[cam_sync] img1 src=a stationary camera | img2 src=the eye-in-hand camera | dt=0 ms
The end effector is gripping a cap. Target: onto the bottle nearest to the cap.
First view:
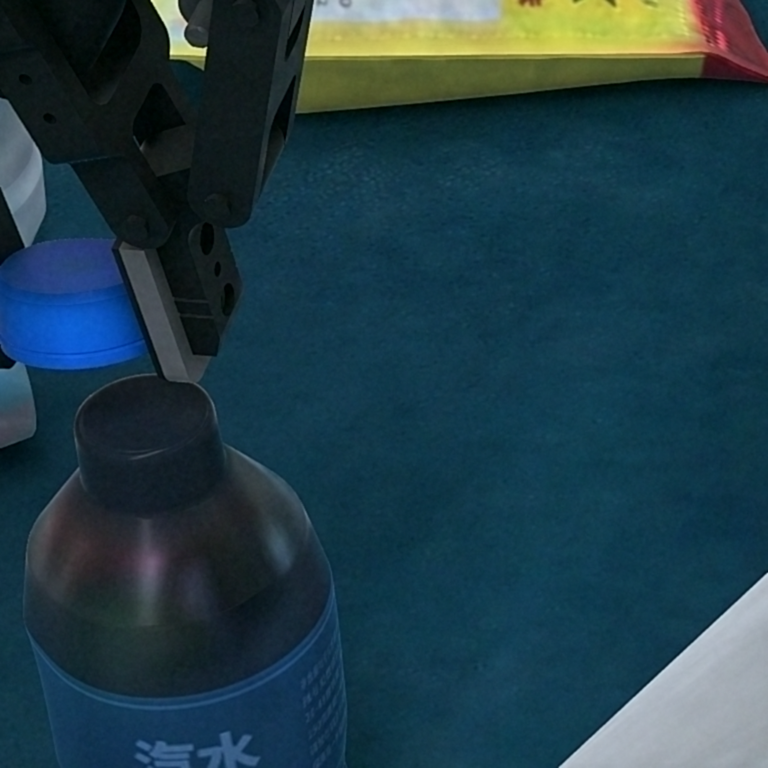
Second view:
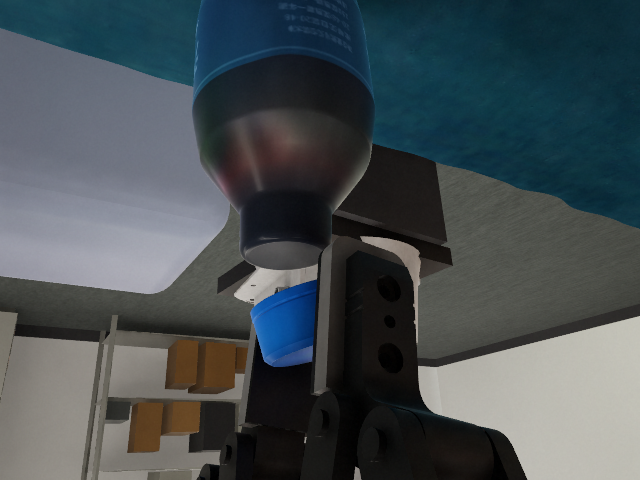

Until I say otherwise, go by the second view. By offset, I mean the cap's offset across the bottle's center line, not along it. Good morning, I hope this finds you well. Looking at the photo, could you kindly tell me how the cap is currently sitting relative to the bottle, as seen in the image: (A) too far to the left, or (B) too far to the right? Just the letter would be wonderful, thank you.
B

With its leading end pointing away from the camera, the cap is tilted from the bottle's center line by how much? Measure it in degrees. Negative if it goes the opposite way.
-3

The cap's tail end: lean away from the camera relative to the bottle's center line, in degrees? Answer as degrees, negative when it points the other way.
3

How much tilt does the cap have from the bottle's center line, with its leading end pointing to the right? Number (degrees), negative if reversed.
-13

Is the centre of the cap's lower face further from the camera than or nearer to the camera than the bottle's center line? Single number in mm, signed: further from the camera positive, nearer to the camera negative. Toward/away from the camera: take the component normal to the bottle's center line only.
-8

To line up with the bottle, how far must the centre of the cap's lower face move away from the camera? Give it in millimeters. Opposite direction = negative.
8
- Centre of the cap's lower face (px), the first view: x=88, y=334
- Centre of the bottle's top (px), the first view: x=142, y=411
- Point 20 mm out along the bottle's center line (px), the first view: x=127, y=330
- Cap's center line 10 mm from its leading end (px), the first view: x=82, y=287
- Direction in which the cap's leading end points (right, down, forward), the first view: [0.08, 0.91, 0.40]
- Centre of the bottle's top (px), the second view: x=285, y=256
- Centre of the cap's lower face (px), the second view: x=312, y=297
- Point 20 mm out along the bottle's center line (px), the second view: x=286, y=322
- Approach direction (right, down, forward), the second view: [-0.04, -0.91, 0.40]
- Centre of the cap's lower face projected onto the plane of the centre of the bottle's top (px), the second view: x=310, y=245
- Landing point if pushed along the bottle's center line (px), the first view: x=100, y=396
